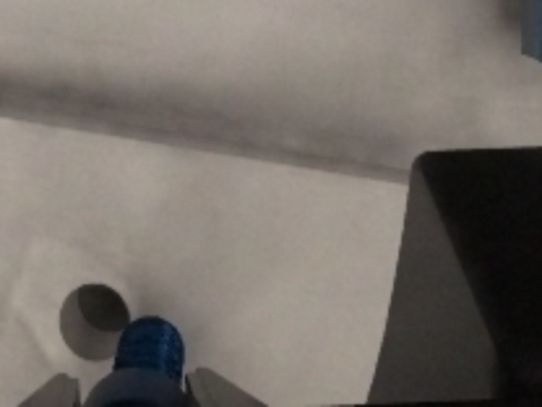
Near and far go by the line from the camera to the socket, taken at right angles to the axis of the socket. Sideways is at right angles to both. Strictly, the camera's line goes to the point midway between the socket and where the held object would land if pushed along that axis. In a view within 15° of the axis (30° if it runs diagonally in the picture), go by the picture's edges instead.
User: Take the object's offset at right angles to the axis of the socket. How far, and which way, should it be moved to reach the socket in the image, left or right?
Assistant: 7.6 mm left

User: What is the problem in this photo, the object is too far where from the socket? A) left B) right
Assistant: B

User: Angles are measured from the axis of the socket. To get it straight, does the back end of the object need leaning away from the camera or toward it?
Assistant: Toward the camera

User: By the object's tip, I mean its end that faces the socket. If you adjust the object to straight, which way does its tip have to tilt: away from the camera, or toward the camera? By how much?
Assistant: Away from the camera, 6 degrees

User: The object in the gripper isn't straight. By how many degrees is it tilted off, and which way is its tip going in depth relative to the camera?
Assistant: 6°, tip toward the camera

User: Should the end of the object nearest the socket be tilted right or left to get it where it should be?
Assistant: right

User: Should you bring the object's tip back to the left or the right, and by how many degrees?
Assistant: The right, 6°

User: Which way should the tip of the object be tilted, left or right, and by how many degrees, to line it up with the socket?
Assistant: Right, 6 degrees
